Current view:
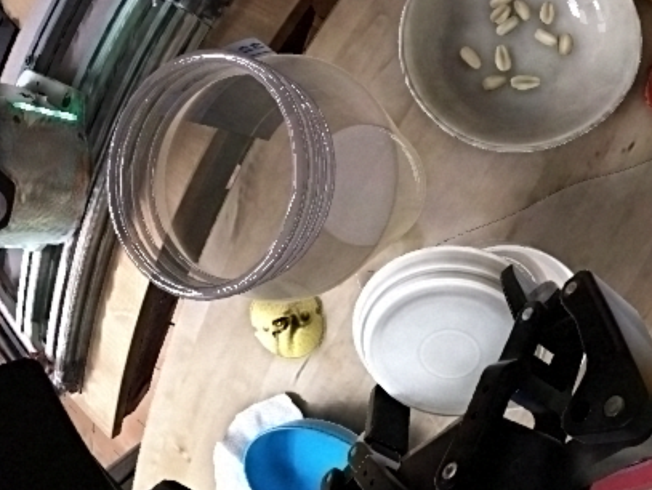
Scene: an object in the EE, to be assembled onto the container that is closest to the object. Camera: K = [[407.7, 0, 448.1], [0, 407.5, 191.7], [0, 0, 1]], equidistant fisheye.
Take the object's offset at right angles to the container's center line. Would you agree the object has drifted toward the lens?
Yes
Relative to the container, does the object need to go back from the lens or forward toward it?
Back from the lens, 6 mm.
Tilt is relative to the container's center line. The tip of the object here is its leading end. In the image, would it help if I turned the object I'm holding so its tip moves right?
No
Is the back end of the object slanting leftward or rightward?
It slants leftward.
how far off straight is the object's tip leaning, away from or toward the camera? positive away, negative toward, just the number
-12°
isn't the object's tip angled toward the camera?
yes
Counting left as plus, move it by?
-28 mm
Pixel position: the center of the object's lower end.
(452, 340)
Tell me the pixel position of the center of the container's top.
(507, 333)
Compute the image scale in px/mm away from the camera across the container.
1.8
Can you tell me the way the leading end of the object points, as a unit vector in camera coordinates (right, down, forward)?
[0.04, -0.21, 0.98]
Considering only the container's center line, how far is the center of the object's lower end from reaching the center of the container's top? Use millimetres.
12 mm
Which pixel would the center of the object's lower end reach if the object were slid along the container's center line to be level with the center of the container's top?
(452, 332)
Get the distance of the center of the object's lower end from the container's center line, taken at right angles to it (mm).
28 mm
